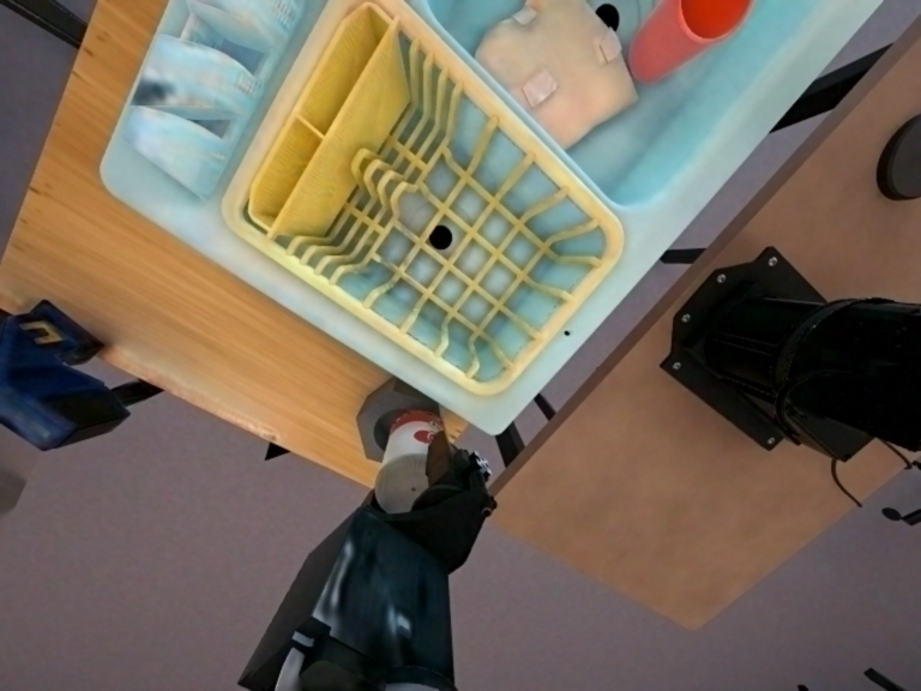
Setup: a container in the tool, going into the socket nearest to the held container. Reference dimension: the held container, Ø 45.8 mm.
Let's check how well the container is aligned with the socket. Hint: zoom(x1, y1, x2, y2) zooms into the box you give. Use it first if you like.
zoom(330, 360, 490, 520)
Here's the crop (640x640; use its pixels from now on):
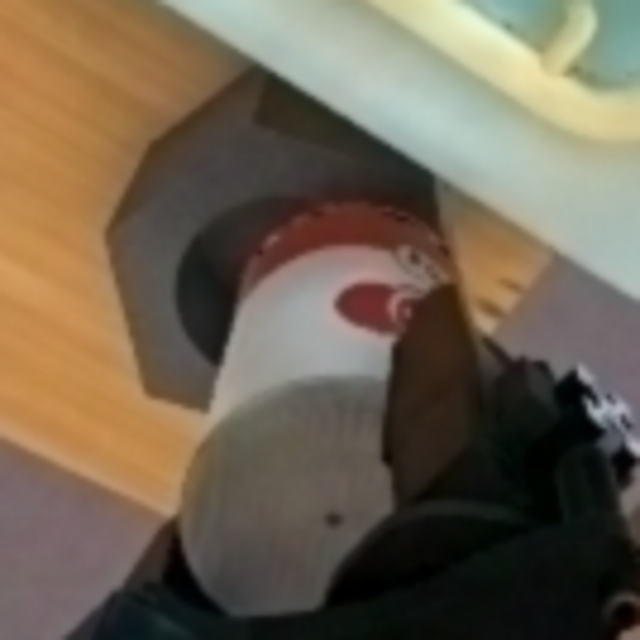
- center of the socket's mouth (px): [287, 294]
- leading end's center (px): [353, 308]
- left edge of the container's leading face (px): [238, 296]
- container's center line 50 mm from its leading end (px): [337, 480]
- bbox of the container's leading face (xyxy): [237, 202, 467, 410]
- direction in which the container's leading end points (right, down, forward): [-0.10, -0.22, 0.97]
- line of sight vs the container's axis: 31°
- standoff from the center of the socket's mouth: 16.0 mm
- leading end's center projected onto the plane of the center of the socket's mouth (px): [357, 263]
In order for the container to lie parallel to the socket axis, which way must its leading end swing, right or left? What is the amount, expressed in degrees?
0°
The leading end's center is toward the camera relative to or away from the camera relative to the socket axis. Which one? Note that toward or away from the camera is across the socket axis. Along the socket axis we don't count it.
toward
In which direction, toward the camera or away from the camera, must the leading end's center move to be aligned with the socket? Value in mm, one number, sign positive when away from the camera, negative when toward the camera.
9.3
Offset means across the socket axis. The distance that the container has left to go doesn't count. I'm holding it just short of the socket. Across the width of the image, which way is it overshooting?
To the right.
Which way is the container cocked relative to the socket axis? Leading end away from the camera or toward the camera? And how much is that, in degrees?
away, 4°
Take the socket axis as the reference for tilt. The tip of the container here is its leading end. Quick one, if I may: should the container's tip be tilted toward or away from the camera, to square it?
Toward
